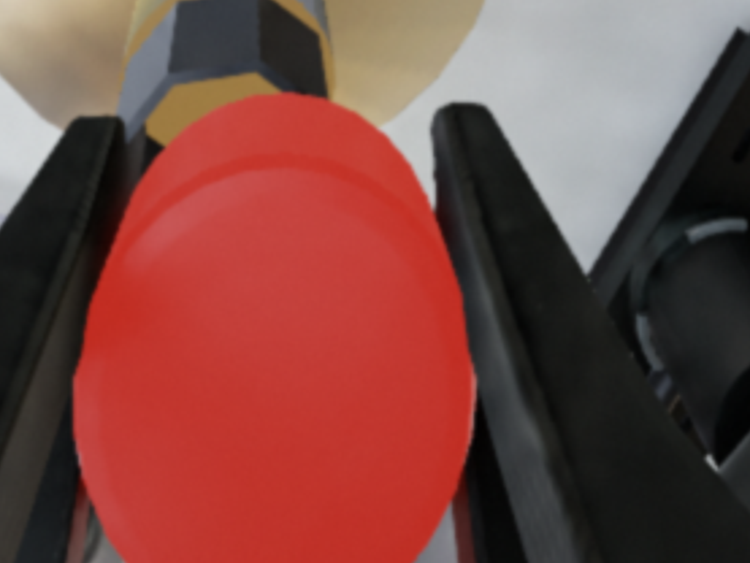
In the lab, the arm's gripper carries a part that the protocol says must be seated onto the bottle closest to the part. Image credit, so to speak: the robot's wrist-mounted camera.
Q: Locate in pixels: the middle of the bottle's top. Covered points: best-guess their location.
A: (226, 174)
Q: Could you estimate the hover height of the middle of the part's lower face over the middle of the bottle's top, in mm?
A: 12.9
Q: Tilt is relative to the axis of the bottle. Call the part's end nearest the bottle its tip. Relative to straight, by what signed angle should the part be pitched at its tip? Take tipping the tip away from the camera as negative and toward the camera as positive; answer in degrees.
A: +16.1°
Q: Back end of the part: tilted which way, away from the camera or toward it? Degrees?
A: Toward the camera, 16.1°
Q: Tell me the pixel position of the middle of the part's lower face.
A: (278, 266)
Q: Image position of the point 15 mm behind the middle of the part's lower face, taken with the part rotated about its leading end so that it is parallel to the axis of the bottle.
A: (286, 411)
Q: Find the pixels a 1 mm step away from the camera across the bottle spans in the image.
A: 8.7
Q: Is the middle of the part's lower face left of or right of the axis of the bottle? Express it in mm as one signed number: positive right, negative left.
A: 5.4
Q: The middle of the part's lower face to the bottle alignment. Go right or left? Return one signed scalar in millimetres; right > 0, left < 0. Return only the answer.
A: -5.4
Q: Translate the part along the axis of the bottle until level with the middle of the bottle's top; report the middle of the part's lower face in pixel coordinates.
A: (274, 174)
